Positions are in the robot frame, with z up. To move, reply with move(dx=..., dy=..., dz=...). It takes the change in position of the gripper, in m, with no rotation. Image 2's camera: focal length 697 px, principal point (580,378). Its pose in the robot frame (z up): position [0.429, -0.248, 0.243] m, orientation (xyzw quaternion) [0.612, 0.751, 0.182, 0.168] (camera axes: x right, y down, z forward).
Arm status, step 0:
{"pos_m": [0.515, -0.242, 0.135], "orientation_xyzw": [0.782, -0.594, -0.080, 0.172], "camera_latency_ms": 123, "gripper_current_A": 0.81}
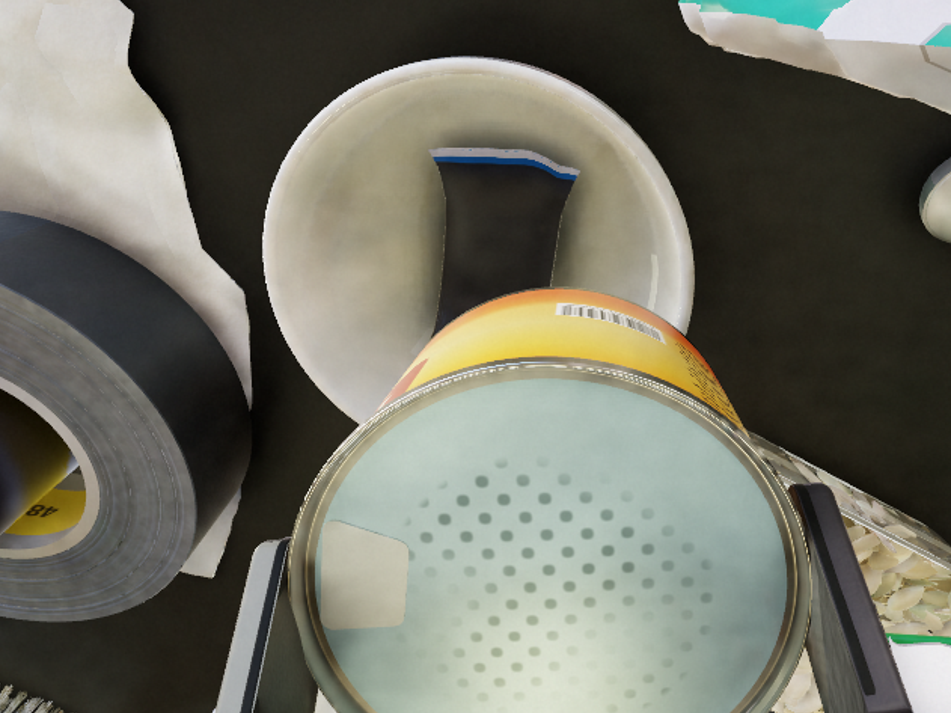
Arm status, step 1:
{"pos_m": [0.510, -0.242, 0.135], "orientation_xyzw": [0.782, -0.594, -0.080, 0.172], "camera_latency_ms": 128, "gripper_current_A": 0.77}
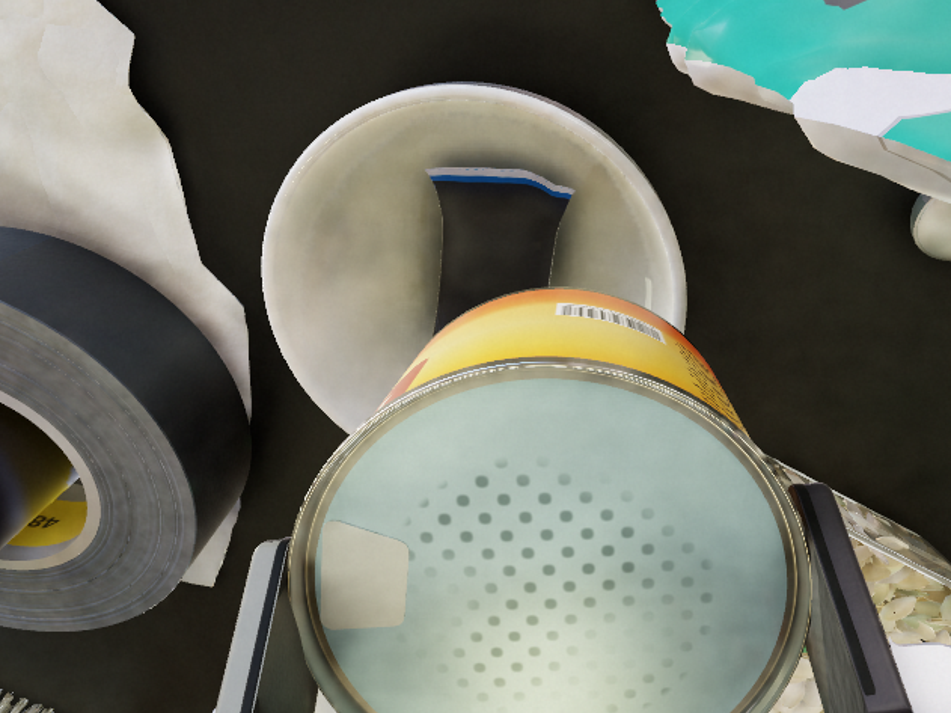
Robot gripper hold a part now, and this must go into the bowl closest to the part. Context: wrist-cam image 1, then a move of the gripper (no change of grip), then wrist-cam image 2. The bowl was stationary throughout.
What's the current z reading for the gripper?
0.135
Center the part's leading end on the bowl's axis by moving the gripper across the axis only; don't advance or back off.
move(dx=-0.017, dy=-0.029, dz=0.000)
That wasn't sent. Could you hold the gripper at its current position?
move(dx=0.000, dy=0.000, dz=0.000)
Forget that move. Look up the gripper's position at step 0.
[0.515, -0.242, 0.135]
